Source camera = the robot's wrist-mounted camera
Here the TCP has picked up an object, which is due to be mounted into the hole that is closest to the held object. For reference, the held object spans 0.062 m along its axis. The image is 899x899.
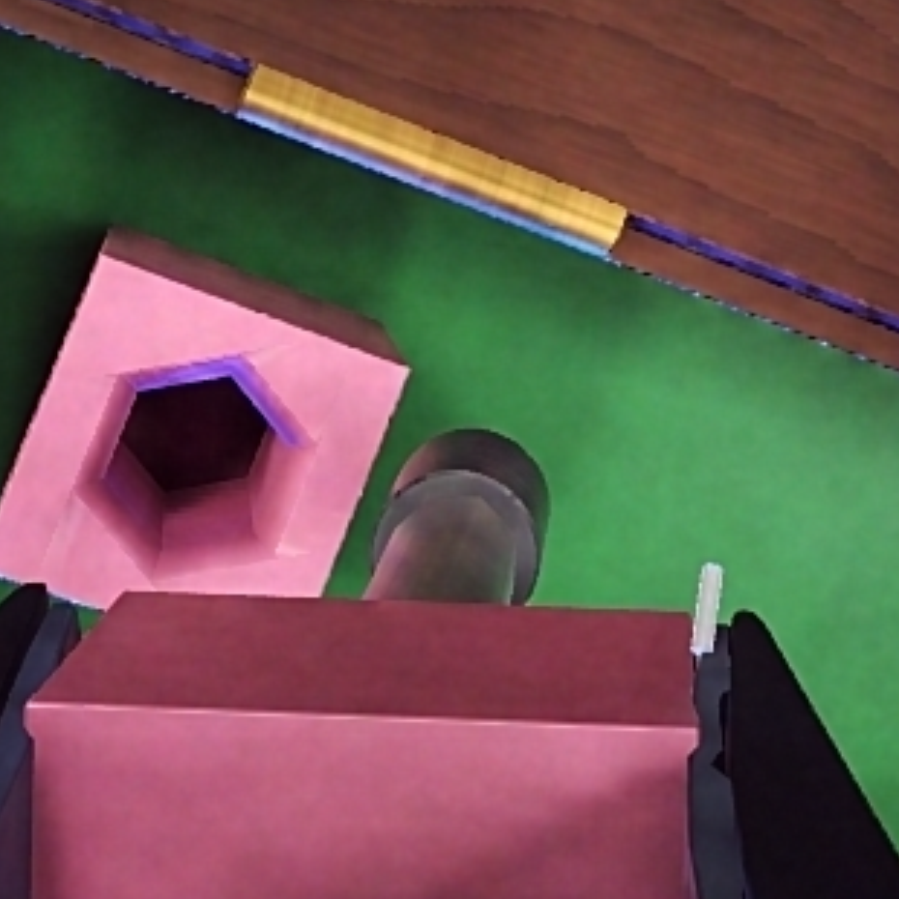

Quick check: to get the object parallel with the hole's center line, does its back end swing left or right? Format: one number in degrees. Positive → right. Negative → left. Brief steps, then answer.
Leading end at (471, 505)
50 mm back along its center line: (389, 747)
If it were straight, that would be at (598, 728)
The difference has a component of 206.9 px left
At about 19.95 px/mm, that's 206.9 / 19.95 = 10.4 mm
Its back end leans asin(10.4 / 50) = 12° that way, so its leading end points right
Answer: 12
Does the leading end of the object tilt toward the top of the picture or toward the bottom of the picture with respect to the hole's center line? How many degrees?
1° up
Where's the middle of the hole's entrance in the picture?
(196, 467)
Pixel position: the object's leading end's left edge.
(393, 505)
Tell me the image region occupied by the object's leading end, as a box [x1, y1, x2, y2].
[393, 427, 550, 584]
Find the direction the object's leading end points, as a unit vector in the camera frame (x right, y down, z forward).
[0.03, -0.03, 1.00]
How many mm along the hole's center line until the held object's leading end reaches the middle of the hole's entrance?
Unclear when looking along the axis: roughly 1 to 20 mm. A look from the side would settle it.
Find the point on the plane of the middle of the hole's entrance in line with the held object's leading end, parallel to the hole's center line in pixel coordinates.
(444, 458)
